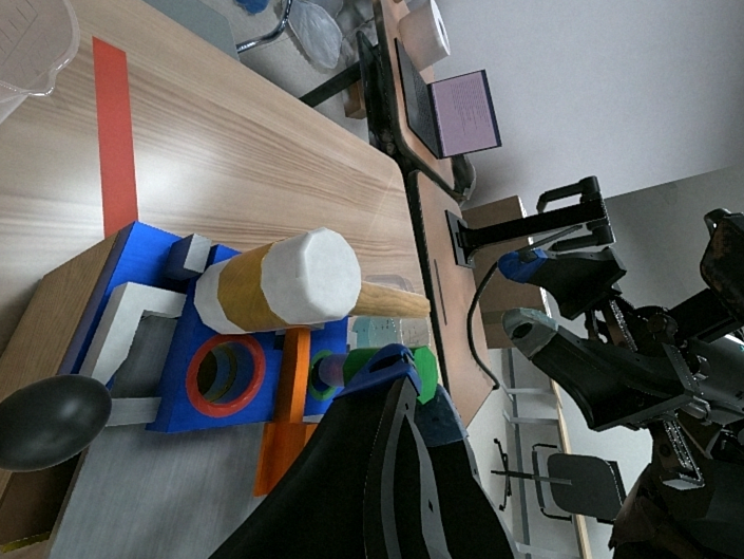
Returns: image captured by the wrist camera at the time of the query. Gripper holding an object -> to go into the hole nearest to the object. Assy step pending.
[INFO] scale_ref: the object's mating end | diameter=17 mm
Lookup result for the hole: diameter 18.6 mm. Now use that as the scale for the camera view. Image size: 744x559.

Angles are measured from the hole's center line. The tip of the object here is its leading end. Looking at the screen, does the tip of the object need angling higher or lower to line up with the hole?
Lower
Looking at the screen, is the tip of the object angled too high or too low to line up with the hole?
Too high
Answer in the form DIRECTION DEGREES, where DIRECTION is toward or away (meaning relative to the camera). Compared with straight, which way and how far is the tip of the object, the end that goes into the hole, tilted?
away 8
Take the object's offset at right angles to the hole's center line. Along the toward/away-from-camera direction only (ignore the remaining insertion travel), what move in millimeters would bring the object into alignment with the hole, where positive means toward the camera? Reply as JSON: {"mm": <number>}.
{"mm": -3}
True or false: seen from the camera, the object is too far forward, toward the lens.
True
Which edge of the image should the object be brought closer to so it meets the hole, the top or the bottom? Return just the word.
bottom
